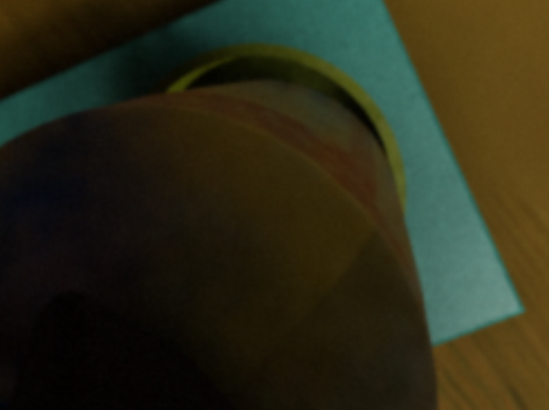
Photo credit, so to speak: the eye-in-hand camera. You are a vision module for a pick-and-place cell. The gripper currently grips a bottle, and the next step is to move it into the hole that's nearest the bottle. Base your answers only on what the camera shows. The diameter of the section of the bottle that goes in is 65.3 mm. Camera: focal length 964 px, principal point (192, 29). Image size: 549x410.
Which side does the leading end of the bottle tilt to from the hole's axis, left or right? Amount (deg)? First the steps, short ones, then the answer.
Leading end at (266, 208)
50 mm back along its center line: (240, 247)
If it were straight, that would be at (242, 251)
The difference has a component of 1.9 px left
At about 4.96 px/mm, that's 1.9 / 4.96 = 0.4 mm
Its rear end leans asin(0.4 / 50) = 0° that way
=> 0°

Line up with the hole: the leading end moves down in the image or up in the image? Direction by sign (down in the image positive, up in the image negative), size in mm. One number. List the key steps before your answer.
Leading end at (266, 208), hole at (255, 190)
Gap along the axis ≈ 5.1 mm
Pushed straight in, it lands at (268, 205)
Its miss has a component of 15.2 px down in the image
Scale that way ≈ 3.9 px/mm
Offset = 15.2 / 3.9 = 3.9 mm
=> -3.9

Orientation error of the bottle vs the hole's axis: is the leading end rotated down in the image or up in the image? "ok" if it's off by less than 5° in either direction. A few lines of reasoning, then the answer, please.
Leading end at (266, 208)
50 mm back along its center line: (240, 247)
If it were straight, that would be at (242, 251)
The difference has a component of 3.7 px up in the image
At about 5.01 px/mm, that's 3.7 / 5.01 = 0.7 mm
Its rear end leans asin(0.7 / 50) = 1° that way, so its leading end points down in the image
=> ok
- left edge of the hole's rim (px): (125, 186)
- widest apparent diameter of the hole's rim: 272 px
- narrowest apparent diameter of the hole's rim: 263 px
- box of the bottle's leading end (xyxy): [140, 79, 399, 339]
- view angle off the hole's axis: 11°
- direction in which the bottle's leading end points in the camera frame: [0.18, 0.03, 0.98]
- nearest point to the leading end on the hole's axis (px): (253, 193)
